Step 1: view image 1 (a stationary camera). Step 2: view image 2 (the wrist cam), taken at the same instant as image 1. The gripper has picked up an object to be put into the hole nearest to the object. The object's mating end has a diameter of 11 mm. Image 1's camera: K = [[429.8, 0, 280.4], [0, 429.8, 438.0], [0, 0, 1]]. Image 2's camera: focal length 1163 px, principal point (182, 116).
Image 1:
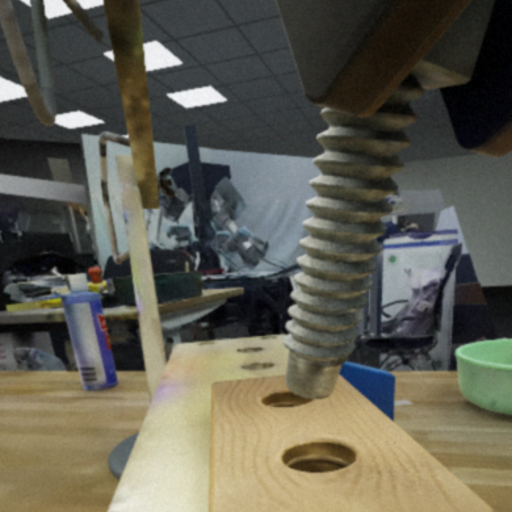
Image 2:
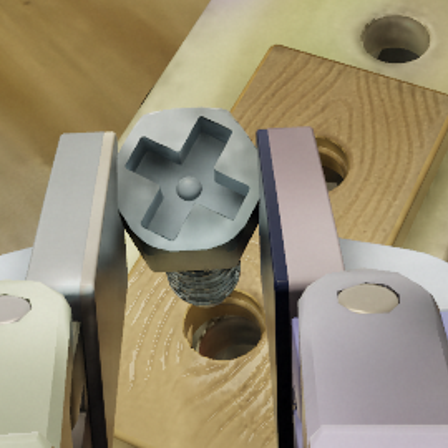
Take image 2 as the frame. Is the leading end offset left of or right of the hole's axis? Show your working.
Leading end at (206, 282), hole at (223, 323)
Gap along the axis ≈ 13.2 mm
Pushed straight in, it lands at (213, 324)
Its miss has a component of 10.6 px left
Scale that way ≈ 5.96 px/mm
Offset = 10.6 / 5.96 = 1.8 mm
So: left

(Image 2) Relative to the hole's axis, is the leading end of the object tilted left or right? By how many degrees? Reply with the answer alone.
0°

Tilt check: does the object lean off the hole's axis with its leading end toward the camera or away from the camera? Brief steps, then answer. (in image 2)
Leading end at (206, 282)
50 mm back along its center line: (187, 179)
If it were straight, that would be at (168, 72)
The difference has a component of 96.0 px toward the camera
At about 6.18 px/mm, that's 96.0 / 6.18 = 15.5 mm
Its top leans asin(15.5 / 50) = 18° that way, so its leading end points away from the camera
So: away
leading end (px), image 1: (308, 388)
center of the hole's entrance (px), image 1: (318, 455)
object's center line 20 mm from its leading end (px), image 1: (335, 267)
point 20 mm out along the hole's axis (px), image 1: (314, 346)
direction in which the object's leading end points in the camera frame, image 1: [-0.15, 0.80, 0.58]
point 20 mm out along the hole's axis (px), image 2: (213, 257)
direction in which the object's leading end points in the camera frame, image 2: [0.06, 0.38, 0.92]
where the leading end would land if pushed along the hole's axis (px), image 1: (311, 458)
